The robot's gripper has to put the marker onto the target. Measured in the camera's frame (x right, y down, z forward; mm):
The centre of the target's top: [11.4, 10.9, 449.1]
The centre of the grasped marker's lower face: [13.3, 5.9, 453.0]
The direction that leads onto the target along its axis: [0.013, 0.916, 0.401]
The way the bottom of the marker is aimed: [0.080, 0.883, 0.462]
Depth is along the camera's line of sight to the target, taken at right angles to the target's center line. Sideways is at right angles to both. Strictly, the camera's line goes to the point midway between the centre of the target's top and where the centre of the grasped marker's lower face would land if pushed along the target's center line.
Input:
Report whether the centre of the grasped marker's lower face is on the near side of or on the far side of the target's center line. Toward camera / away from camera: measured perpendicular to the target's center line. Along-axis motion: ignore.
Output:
Far side
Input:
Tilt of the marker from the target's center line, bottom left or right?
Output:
Right
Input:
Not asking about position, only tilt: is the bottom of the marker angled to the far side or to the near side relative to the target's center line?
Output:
Far side
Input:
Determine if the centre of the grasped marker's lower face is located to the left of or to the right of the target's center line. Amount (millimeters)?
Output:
2 mm right
